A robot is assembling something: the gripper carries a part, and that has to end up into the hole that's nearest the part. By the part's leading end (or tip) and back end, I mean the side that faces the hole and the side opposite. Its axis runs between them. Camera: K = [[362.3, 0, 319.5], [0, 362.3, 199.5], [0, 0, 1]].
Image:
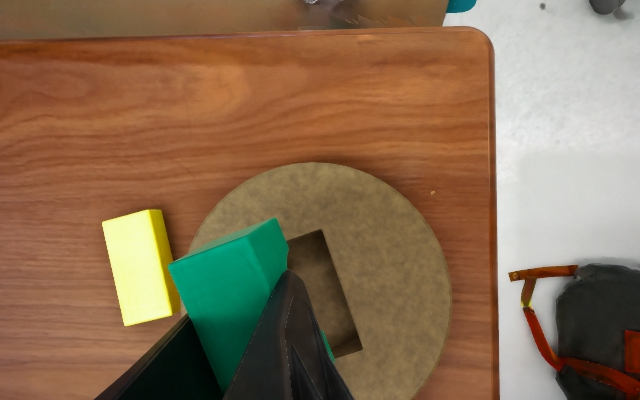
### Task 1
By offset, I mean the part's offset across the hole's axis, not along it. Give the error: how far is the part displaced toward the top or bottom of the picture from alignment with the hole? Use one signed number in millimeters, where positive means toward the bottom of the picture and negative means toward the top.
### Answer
-8 mm
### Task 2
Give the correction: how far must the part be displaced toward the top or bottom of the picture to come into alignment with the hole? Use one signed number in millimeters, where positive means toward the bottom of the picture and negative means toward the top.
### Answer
+8 mm
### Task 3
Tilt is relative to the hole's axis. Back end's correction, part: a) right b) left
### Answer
a
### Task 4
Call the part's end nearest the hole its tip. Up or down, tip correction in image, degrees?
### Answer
Down 10.9°
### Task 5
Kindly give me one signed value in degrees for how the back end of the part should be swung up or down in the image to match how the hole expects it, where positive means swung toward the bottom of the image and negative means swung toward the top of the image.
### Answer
-10.9°
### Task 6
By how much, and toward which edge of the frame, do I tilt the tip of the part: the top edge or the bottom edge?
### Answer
10.9° toward the bottom edge
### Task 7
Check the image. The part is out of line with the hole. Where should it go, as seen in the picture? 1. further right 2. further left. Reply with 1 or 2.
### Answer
1
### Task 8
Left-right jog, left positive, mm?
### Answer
-11 mm
